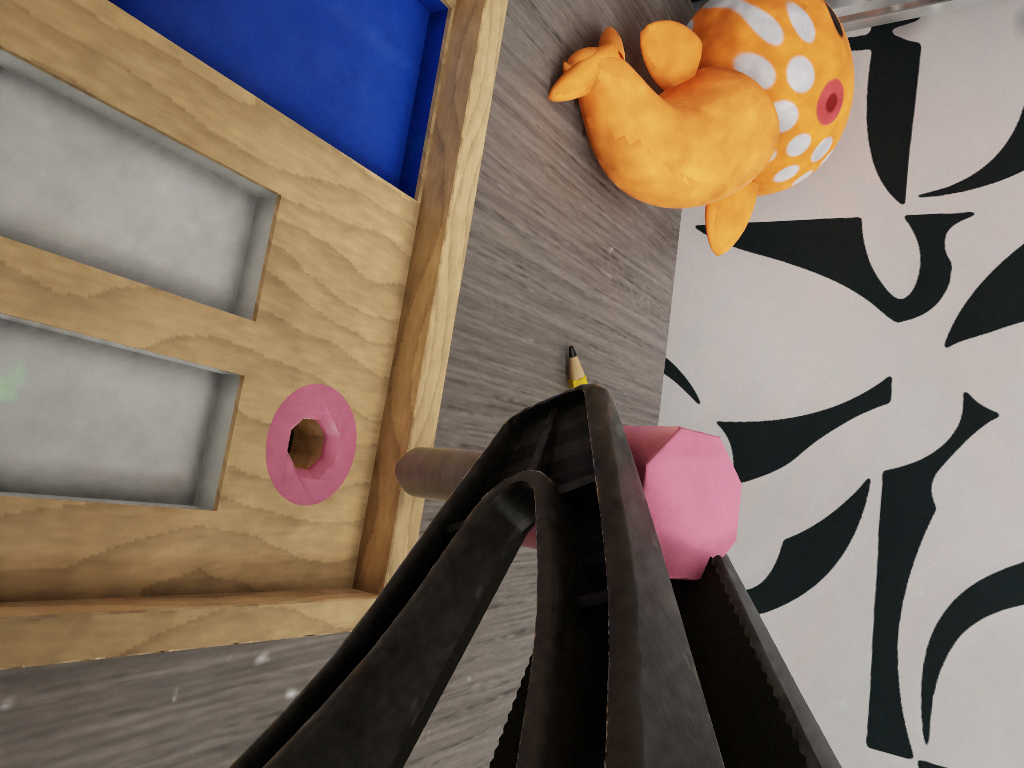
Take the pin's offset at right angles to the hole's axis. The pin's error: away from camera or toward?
Toward the camera.

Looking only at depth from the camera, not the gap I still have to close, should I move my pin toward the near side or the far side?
Toward the far side.

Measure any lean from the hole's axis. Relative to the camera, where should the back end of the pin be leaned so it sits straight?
Away from the camera

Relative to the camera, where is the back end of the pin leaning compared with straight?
Toward the camera

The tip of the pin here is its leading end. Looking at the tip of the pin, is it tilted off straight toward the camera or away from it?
Away

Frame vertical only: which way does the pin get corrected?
Toward the top
